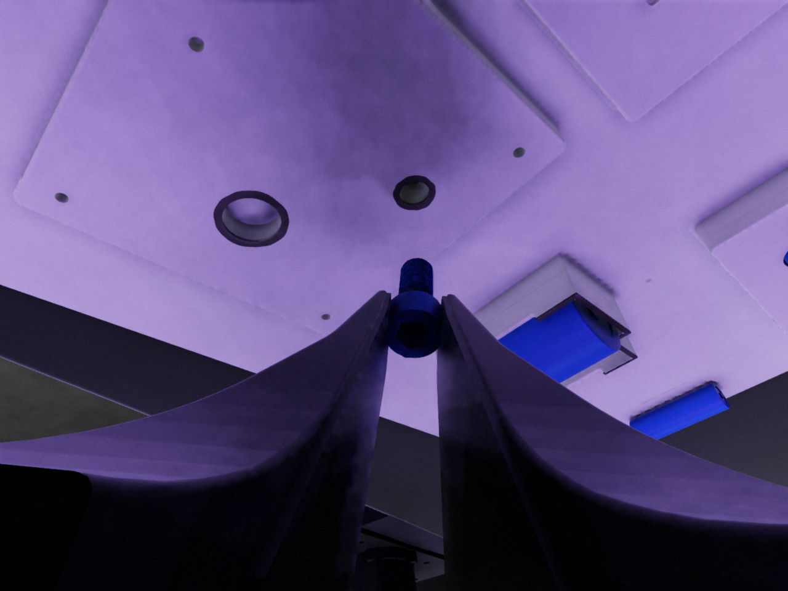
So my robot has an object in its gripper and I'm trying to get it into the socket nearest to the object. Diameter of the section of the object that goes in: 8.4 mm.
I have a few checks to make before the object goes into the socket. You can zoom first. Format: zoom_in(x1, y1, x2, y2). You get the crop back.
zoom_in(250, 110, 560, 420)
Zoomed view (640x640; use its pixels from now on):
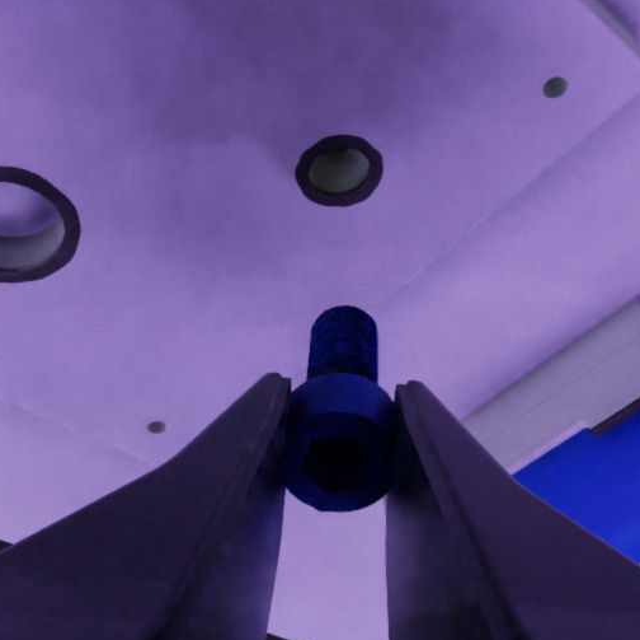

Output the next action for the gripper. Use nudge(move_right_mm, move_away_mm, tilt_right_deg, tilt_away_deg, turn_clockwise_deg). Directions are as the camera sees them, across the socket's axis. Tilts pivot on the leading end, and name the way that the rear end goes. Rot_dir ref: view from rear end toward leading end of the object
nudge(3.5, 0.8, 6, 19, 0)
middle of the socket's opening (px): (339, 172)
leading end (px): (344, 332)
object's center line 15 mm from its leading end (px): (341, 396)
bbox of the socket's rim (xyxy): [309, 147, 369, 196]
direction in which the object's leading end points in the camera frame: [0.06, -0.52, 0.85]
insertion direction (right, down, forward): [-0.11, -0.75, 0.65]
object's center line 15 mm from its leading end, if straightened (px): (361, 426)
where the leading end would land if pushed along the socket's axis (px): (315, 172)
